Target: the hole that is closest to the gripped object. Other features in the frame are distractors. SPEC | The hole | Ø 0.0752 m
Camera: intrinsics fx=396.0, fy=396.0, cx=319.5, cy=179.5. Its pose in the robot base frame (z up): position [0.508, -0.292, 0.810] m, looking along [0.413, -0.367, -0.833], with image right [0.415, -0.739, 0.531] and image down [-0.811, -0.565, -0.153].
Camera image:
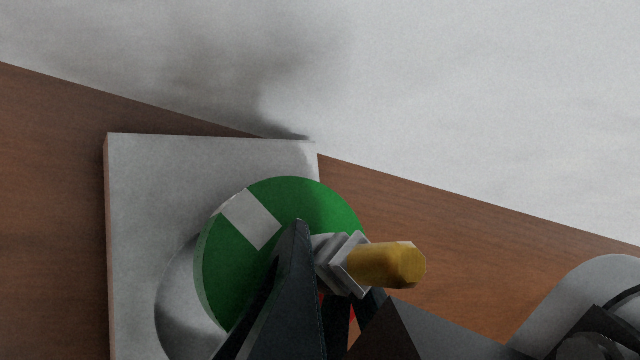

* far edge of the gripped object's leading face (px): [340, 274]
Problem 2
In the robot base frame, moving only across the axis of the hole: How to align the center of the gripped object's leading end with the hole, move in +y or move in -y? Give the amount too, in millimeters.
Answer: +y, 1 mm
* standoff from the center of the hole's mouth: 15 mm
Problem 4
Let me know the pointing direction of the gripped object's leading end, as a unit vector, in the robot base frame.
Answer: [0.05, -0.12, -0.99]
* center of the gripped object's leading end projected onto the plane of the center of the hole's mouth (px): [259, 261]
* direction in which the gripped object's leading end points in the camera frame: [-0.41, 0.18, 0.89]
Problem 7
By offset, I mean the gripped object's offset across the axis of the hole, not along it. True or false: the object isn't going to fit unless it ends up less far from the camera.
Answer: True
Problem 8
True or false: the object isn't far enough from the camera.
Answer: False
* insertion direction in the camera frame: [-0.53, 0.15, 0.83]
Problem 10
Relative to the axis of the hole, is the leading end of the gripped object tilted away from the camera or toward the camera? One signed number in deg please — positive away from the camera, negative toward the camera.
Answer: +8
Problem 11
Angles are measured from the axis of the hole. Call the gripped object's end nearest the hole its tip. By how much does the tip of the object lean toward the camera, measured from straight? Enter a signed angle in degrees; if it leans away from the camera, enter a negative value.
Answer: -8°
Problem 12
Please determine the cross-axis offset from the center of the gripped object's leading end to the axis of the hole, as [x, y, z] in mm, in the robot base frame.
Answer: [-20.6, 0.5, 0.0]
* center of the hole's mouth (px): [238, 299]
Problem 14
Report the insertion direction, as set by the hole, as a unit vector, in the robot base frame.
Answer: [0.00, 0.00, -1.00]
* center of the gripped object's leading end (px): [272, 262]
